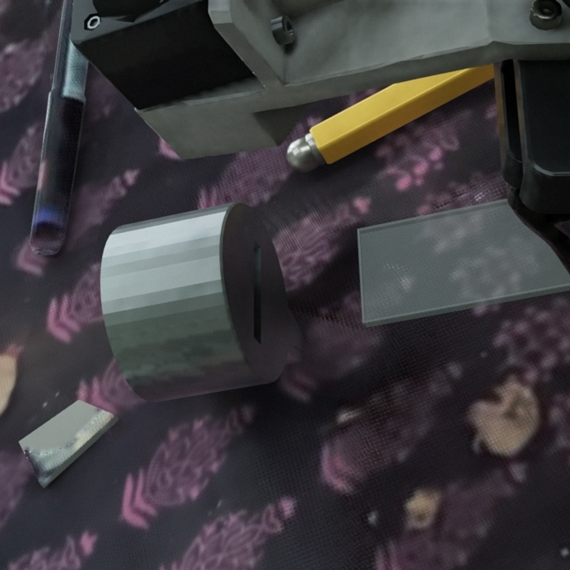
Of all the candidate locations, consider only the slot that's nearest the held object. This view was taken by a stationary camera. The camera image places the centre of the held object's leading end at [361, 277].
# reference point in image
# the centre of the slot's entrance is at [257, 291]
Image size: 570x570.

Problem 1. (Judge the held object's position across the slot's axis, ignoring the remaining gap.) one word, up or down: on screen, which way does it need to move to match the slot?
up
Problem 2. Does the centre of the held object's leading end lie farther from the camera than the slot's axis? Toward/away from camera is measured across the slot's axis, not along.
yes
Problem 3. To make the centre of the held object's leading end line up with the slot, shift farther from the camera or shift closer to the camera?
closer
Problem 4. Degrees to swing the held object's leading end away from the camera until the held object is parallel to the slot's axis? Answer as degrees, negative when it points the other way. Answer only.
0.6
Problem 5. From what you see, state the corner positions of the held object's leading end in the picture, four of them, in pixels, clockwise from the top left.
[357, 228], [360, 233], [366, 327], [362, 322]
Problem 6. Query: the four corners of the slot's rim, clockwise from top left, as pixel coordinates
[254, 239], [260, 247], [260, 345], [253, 337]
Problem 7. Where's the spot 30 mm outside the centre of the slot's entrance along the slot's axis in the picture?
[368, 270]
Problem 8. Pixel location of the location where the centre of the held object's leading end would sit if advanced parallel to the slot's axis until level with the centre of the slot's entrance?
[262, 296]
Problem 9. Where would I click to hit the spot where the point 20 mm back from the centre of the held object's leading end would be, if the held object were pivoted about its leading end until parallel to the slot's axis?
[437, 263]
